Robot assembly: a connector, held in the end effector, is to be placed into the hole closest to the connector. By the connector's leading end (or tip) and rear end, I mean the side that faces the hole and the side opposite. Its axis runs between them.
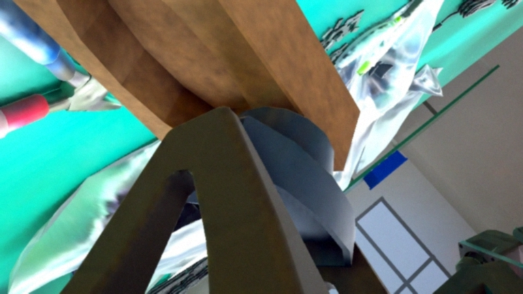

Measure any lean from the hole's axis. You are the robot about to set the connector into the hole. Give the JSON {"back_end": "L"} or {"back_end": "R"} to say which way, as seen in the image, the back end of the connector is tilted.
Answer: {"back_end": "R"}
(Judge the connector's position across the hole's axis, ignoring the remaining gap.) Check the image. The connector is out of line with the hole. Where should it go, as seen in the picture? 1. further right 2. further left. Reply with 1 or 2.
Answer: 2
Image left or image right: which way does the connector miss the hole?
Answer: Image right
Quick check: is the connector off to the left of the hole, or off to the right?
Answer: It's off to the right.
